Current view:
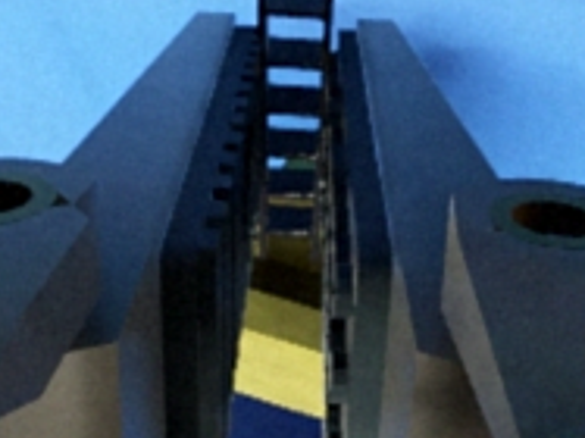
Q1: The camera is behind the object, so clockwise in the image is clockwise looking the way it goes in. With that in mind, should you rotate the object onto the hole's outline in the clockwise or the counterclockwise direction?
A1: Rotate it in the clockwise direction.
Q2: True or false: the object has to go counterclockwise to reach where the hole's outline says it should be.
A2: False.
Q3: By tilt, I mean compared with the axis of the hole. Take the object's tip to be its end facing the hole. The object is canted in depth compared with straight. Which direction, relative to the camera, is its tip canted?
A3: Toward the camera
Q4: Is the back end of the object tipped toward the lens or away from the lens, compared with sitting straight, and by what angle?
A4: Away from the lens, 24°
